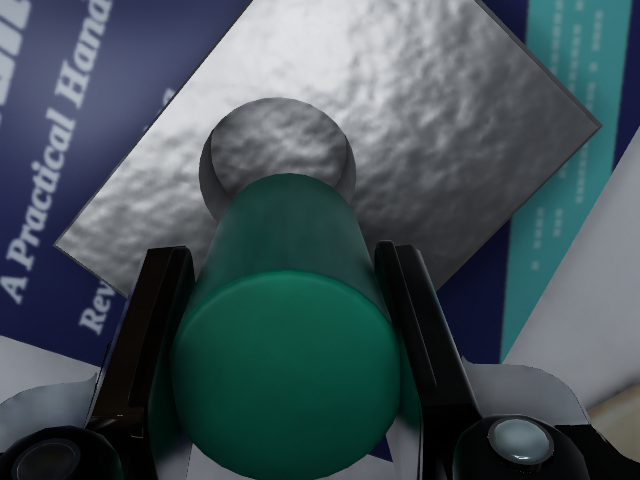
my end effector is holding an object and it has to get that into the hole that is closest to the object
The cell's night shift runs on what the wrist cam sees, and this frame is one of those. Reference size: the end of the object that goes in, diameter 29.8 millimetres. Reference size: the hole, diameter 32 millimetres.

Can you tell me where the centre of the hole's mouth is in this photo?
(277, 176)
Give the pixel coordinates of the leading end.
(289, 242)
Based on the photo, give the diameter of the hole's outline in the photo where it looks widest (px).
157 px
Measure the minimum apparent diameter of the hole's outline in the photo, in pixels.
152 px
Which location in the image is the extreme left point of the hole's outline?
(198, 175)
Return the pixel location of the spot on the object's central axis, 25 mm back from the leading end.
(288, 284)
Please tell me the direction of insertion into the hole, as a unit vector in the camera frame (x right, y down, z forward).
[-0.05, -0.34, 0.94]
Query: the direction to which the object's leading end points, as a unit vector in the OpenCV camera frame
[-0.04, -0.29, 0.96]
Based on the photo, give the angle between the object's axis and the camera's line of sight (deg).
17°
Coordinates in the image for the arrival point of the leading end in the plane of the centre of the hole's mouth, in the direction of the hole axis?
(289, 240)
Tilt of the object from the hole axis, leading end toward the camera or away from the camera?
Away
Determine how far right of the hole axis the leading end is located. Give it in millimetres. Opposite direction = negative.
2.4
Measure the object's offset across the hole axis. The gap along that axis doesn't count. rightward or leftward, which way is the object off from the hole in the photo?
rightward
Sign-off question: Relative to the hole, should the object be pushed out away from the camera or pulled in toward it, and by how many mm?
In toward the camera, 13.7 mm
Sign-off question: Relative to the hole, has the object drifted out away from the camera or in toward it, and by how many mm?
Out away from the camera, 13.7 mm
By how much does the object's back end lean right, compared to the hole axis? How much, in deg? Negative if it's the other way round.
-1
